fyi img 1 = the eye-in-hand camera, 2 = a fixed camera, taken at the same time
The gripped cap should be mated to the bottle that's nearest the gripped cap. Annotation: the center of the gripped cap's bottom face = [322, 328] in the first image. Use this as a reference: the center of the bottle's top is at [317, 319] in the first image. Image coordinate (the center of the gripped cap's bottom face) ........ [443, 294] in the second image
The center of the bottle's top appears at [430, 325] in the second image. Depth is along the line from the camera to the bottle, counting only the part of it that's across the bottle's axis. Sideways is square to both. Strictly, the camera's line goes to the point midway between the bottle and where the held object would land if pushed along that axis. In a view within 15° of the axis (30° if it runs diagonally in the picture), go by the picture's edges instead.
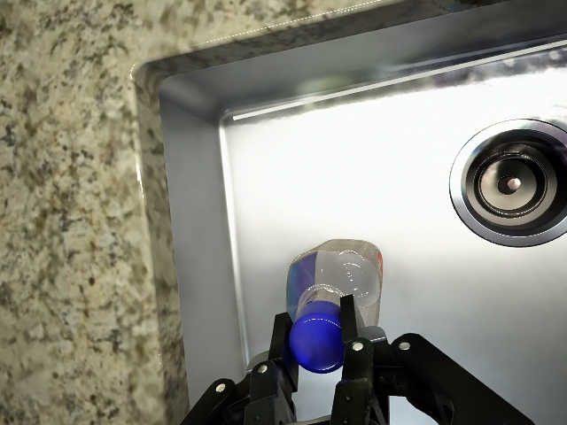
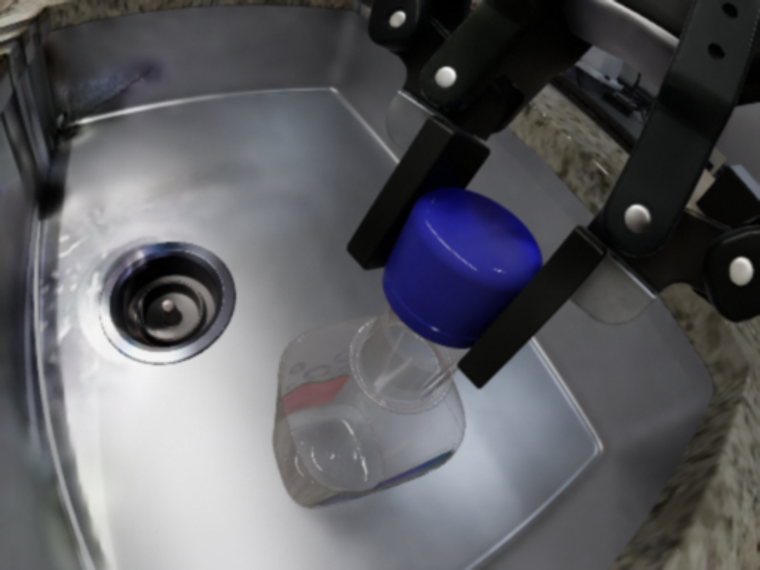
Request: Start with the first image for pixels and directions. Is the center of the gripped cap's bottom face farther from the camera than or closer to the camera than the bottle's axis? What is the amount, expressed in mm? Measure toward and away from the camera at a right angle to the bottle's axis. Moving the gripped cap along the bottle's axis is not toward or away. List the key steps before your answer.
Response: The first image: leading end at [322, 328], bottle at [317, 319]
The second image: leading end at [443, 294], bottle at [430, 325]
Let g be the gap along the axis, d the offset away from the first image's camera, and s the offset to the right in the first image
s ≈ 4.9 mm
In the first image it looks 2.4 mm out along the axis: 0.32 g + 0.95 d - 0.03 s = 2.4
In the second image it looks 7.8 mm out along the axis: 0.62 g + 0.37 d + 0.69 s = 7.8
Solving: g = 6.9 mm, d = 0.4 mm
Answer: farther, 0.4 mm
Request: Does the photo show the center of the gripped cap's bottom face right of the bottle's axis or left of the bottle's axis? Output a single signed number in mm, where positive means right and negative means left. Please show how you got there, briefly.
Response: Leading end at [322, 328], bottle at [317, 319]
Gap along the axis ≈ 6.8 mm
Pushed straight on, it lands at [324, 325]
Its miss has a component of 9.0 px right
Scale that way ≈ 1.85 px/mm
Offset = 9.0 / 1.85 = 4.9 mm
Answer: 4.9
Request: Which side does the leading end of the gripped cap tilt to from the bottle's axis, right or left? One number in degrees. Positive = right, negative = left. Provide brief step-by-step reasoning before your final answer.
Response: Leading end at [322, 328]
20 mm back along its center line: [319, 343]
If it were straight, that would be at [316, 340]
The difference has a component of 4.5 px right
At about 2.12 px/mm, that's 4.5 / 2.12 = 2.1 mm
Its tail end leans asin(2.1 / 20) = 6° that way, so its leading end points left
Answer: -6
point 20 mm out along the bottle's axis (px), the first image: [310, 330]
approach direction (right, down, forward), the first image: [0.26, -0.01, 0.97]
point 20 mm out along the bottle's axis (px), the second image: [466, 276]
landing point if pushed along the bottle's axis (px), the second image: [432, 309]
